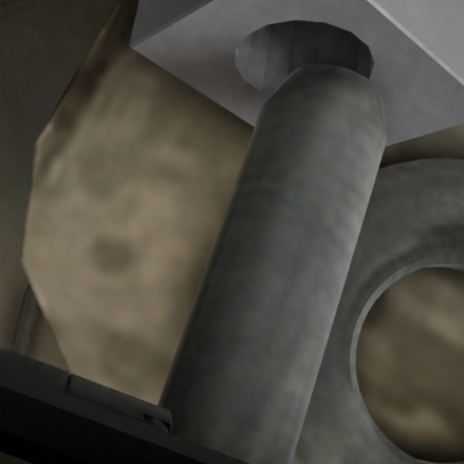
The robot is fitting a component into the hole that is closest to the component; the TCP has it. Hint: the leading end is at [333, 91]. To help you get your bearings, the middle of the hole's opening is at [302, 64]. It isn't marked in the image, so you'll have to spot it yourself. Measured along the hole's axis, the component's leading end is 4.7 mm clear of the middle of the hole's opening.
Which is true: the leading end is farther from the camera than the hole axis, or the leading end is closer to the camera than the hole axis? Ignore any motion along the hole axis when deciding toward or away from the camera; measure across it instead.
Farther

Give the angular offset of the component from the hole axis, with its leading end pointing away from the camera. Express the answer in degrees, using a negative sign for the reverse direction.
-3

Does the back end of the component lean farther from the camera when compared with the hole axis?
Yes

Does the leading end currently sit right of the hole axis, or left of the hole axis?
Right
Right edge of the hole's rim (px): [374, 68]
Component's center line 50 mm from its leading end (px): [255, 336]
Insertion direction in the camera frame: [0.18, -0.92, 0.35]
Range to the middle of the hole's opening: 15.4 cm
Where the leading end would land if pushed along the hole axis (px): [336, 70]
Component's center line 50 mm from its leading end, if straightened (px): [306, 344]
